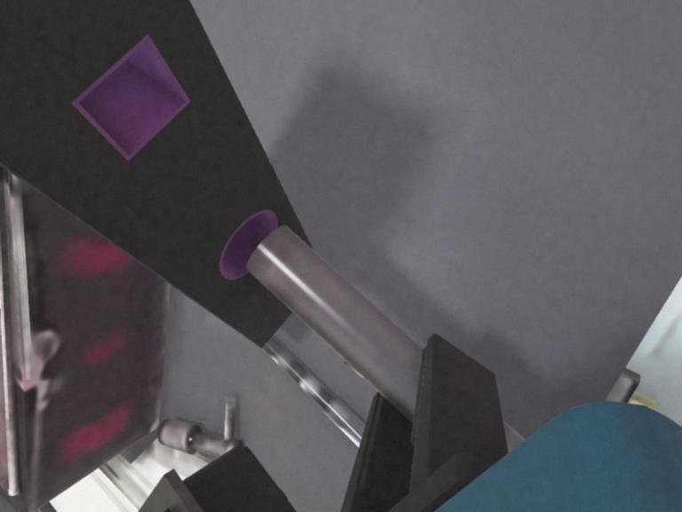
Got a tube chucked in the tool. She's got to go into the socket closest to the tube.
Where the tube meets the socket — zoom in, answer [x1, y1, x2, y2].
[160, 110, 420, 370]
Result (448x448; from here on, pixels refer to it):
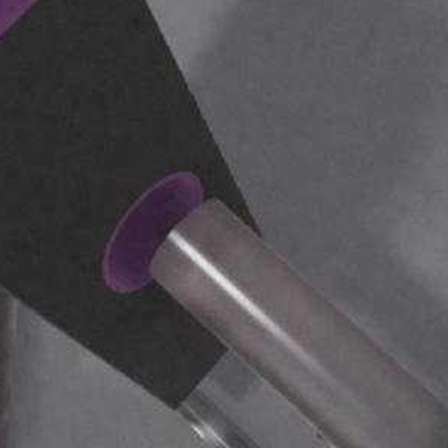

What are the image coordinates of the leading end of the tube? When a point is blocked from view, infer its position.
[180, 233]

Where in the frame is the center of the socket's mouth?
[155, 233]

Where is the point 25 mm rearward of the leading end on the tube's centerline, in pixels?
[271, 317]

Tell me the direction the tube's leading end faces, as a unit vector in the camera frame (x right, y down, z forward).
[-0.74, -0.65, 0.16]

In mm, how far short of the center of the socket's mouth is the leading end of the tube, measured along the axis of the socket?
3 mm

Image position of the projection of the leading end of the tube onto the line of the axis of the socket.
[165, 241]

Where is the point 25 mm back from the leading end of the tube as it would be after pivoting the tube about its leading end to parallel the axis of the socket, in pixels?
[272, 306]

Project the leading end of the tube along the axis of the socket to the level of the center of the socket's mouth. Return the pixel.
[170, 226]

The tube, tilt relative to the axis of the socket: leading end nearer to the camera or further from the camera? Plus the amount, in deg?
nearer, 11 degrees

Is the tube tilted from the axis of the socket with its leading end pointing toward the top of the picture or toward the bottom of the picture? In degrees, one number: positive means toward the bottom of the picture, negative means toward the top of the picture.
-4

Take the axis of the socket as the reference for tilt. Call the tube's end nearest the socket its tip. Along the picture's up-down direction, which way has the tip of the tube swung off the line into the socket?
Upward

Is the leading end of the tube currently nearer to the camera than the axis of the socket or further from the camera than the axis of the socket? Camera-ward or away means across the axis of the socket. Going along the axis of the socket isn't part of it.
further

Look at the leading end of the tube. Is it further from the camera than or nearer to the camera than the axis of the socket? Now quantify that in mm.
further, 3 mm
